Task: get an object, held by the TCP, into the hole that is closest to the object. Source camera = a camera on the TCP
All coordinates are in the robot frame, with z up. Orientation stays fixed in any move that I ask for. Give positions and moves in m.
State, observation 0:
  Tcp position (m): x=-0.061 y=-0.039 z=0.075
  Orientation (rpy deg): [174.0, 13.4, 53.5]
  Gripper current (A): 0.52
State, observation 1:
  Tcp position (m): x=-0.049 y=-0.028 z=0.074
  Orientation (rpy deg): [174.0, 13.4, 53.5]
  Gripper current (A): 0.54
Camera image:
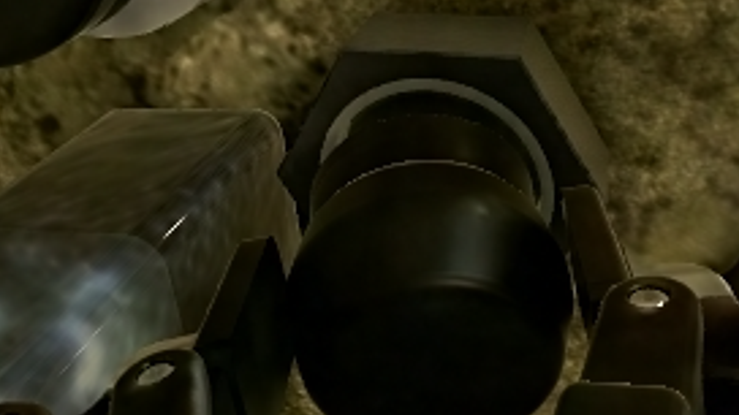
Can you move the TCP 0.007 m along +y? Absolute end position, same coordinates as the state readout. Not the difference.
x=-0.049 y=-0.021 z=0.074
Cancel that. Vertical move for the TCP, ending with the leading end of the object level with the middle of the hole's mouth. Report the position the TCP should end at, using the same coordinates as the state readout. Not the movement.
x=-0.049 y=-0.028 z=0.062
